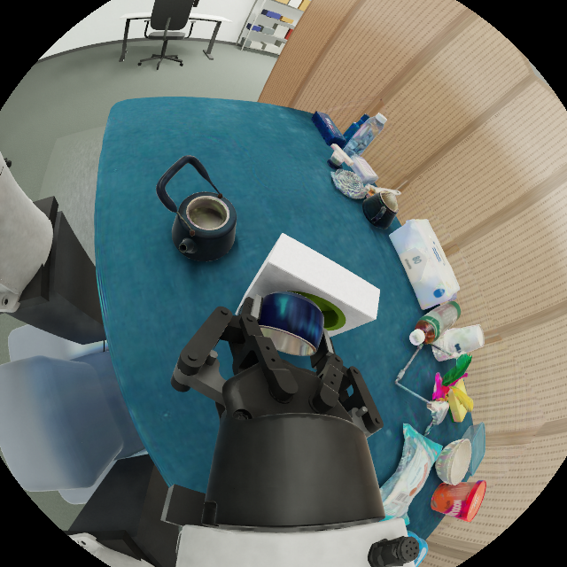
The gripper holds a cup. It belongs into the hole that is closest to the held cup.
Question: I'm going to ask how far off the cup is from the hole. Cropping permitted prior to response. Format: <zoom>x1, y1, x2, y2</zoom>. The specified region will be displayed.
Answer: <zoom>210, 200, 380, 370</zoom>
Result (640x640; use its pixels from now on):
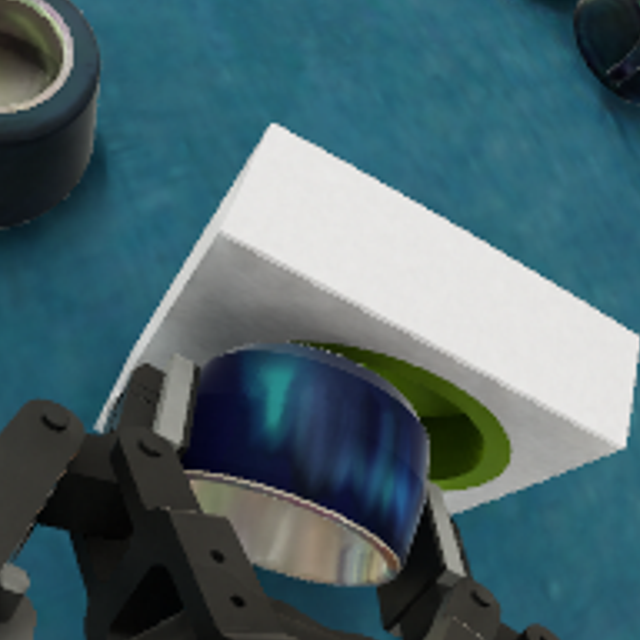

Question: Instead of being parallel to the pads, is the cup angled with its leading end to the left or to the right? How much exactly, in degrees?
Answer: 0 deg

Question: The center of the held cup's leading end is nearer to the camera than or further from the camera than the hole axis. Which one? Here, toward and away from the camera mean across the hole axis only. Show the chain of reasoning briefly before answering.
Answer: Leading end at x=318, y=397, hole at x=366, y=425
Gap along the axis ≈ 7.0 mm
Pushed straight in, it lands at x=327, y=373
Its miss has a component of 36.9 px nearer to the camera
Scale that way ≈ 1.73 px/mm
Offset = 36.9 / 1.73 = 21.3 mm
Answer: Nearer
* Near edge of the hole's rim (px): x=388, y=371
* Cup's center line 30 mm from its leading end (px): x=278, y=509
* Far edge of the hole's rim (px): x=349, y=467
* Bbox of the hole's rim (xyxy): [253, 358, 484, 481]
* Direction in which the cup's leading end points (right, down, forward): [0.32, -0.81, 0.50]
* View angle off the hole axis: 65 deg
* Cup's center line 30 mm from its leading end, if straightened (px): x=277, y=509
